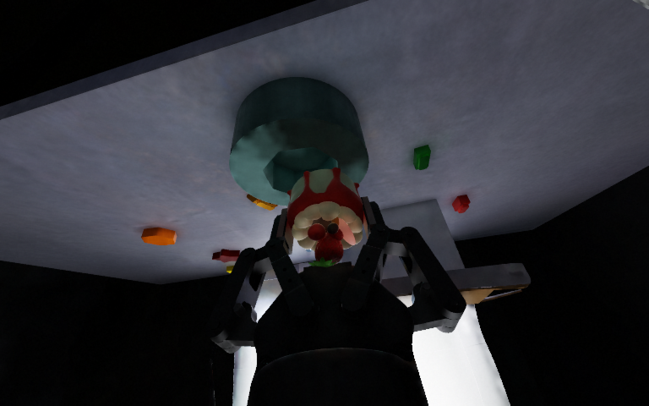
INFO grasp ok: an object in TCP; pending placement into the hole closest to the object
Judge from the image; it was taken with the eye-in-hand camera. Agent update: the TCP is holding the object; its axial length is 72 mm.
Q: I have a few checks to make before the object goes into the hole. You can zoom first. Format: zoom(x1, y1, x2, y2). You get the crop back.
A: zoom(210, 110, 430, 330)
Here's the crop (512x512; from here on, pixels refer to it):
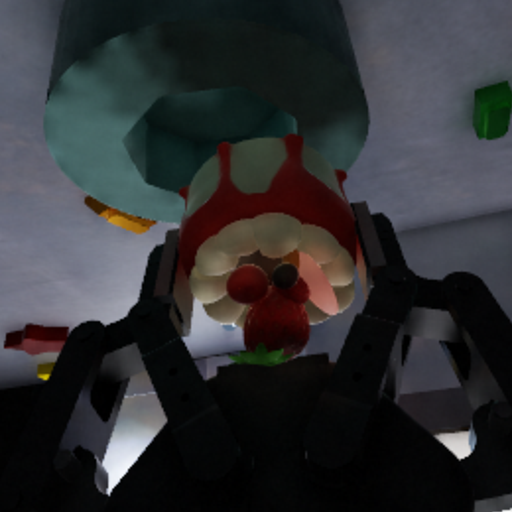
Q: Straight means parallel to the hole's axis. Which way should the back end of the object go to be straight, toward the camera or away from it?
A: Away from the camera, by 18°.
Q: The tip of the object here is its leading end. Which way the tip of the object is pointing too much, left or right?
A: It points too much to the right.
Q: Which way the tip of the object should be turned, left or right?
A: It should be turned to the left.
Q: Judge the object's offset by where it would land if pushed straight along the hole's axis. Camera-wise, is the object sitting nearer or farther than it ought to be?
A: farther
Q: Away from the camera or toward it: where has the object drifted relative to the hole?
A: Away from it
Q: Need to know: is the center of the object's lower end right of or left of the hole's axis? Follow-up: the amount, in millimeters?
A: Right, 18.6 mm
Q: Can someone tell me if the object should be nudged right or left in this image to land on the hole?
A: It should be nudged left.
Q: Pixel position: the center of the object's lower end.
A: (264, 204)
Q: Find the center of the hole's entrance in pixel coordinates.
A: (213, 151)
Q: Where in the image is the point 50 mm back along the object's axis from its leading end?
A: (272, 303)
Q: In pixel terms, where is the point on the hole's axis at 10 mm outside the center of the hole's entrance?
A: (214, 171)
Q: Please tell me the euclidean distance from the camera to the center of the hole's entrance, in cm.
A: 20.1 cm
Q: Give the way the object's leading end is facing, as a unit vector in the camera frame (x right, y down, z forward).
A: [-0.06, -0.67, 0.74]
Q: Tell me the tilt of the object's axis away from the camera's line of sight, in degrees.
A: 41 deg
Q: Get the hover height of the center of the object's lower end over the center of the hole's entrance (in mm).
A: 19.4 mm
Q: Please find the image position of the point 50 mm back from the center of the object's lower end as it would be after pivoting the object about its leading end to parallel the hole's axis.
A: (277, 324)
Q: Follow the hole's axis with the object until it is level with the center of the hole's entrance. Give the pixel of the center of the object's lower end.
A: (259, 166)
